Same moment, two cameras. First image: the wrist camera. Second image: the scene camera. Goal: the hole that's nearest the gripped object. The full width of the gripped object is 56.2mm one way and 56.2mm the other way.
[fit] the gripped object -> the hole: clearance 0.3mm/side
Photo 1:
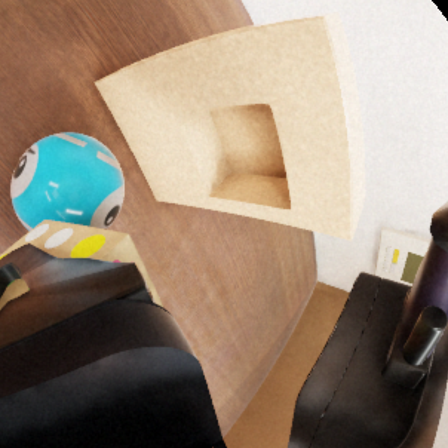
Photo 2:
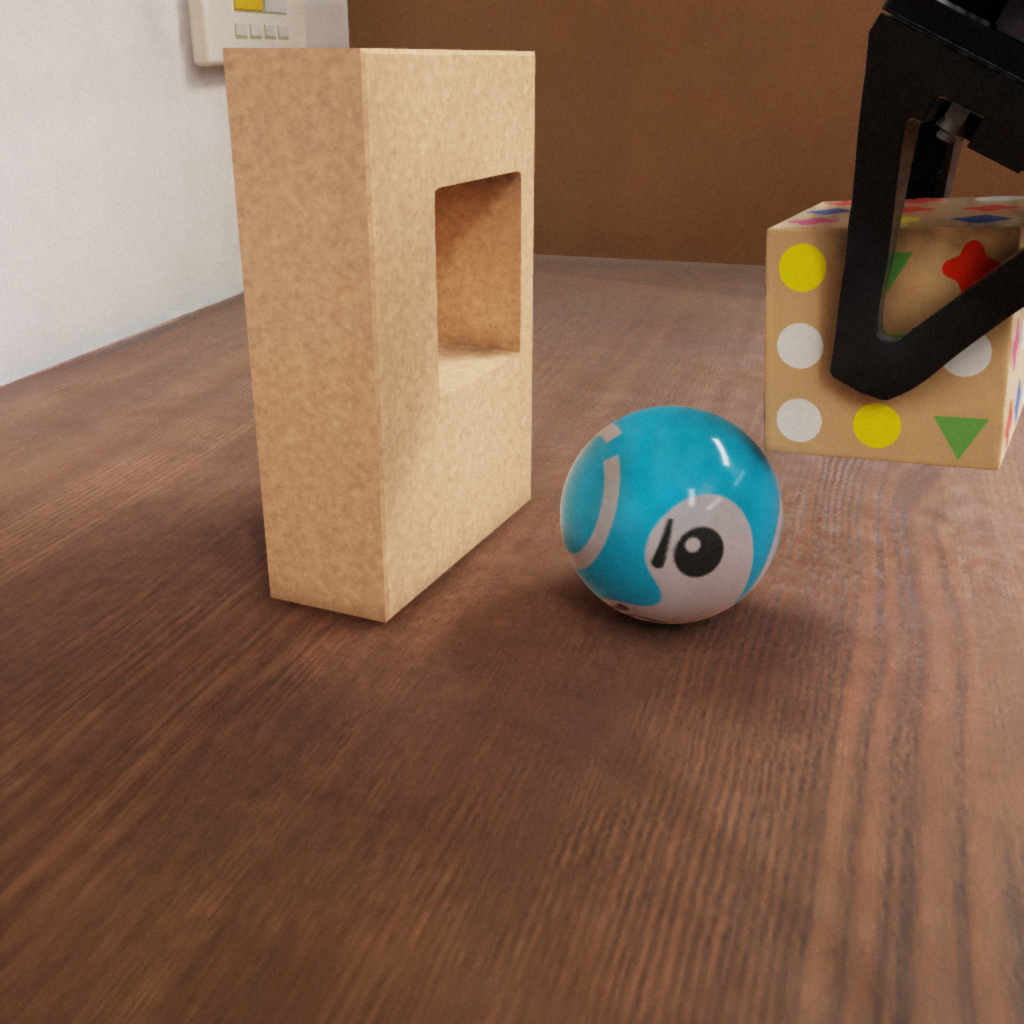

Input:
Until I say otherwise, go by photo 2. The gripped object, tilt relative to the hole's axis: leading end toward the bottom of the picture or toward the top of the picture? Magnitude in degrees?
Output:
Down, 3.8°
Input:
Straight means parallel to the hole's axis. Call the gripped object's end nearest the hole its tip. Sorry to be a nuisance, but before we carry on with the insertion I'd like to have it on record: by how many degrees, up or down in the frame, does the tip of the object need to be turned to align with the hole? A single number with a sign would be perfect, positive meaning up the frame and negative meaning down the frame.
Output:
+3.8°
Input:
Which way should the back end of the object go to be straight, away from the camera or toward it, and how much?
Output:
Away from the camera, 5.1 degrees.
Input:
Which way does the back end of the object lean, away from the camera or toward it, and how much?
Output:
Toward the camera, 5.1 degrees.
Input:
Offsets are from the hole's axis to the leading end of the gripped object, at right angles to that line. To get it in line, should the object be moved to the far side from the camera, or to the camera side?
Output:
To the camera side, 3.9 mm.
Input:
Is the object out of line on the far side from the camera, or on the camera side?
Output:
On the far side from the camera, 3.9 mm.
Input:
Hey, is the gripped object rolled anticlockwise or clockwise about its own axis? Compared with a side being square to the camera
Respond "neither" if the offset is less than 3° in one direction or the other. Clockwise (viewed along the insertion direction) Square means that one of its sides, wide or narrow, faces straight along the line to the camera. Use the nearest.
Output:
Anticlockwise
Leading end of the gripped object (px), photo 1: (111, 279)
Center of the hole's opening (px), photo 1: (234, 158)
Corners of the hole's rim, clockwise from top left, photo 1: (174, 112), (270, 103), (292, 210), (207, 196)
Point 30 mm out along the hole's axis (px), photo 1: (203, 188)
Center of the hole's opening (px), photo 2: (481, 280)
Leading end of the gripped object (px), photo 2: (791, 321)
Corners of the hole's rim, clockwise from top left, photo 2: (434, 188), (521, 170), (520, 354), (438, 399)
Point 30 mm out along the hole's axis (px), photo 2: (578, 288)
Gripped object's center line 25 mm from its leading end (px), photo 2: (889, 323)
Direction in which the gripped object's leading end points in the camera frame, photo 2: [-0.88, -0.10, 0.47]
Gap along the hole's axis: 89.3 mm
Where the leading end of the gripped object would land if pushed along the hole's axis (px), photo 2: (486, 293)
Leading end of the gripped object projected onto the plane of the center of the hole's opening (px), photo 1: (228, 162)
